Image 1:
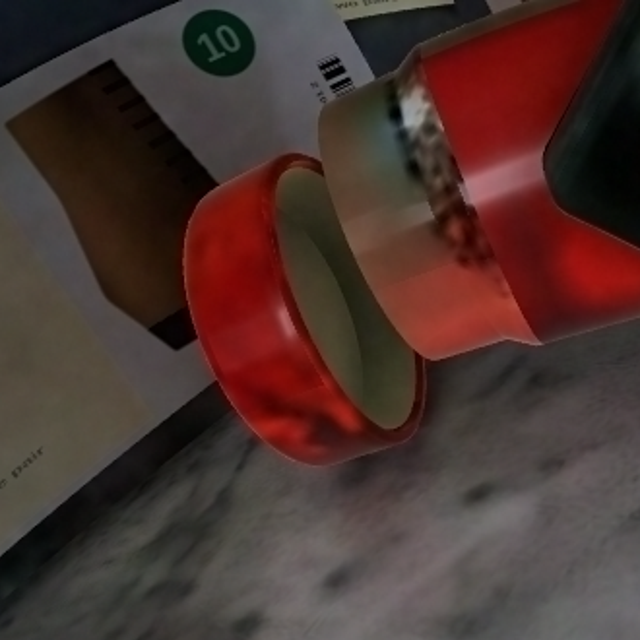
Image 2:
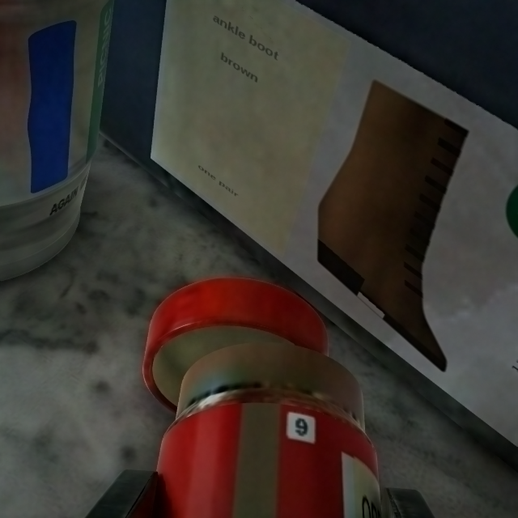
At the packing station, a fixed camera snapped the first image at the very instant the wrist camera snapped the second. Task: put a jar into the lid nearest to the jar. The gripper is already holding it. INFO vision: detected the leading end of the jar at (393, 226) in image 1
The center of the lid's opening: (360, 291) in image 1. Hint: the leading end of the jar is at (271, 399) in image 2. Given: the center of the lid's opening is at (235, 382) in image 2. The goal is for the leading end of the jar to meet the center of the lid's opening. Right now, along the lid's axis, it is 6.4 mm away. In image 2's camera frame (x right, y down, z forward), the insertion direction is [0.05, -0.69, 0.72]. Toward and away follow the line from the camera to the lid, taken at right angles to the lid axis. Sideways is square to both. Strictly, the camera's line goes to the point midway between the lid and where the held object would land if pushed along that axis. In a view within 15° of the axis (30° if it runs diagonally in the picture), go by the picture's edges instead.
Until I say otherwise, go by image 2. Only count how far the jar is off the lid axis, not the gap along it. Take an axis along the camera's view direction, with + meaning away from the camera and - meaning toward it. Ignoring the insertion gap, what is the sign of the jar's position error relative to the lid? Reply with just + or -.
-
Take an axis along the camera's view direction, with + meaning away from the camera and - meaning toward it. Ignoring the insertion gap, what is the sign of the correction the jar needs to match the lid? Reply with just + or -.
+
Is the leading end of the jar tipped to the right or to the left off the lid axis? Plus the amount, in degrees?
1 deg right
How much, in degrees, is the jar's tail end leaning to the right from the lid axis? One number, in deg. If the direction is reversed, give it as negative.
-1
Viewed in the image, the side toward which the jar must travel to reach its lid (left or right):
Left
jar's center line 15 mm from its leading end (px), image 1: (490, 190)
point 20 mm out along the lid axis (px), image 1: (493, 242)
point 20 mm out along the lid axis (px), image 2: (228, 461)
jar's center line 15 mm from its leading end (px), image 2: (267, 461)
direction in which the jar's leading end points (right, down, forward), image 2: [0.06, -0.69, 0.72]
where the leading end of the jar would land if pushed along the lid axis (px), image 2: (272, 375)
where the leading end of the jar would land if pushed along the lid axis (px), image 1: (355, 243)
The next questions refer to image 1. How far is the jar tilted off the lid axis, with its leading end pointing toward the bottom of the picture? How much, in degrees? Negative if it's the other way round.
-1
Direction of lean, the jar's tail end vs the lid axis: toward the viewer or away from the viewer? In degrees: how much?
0 deg
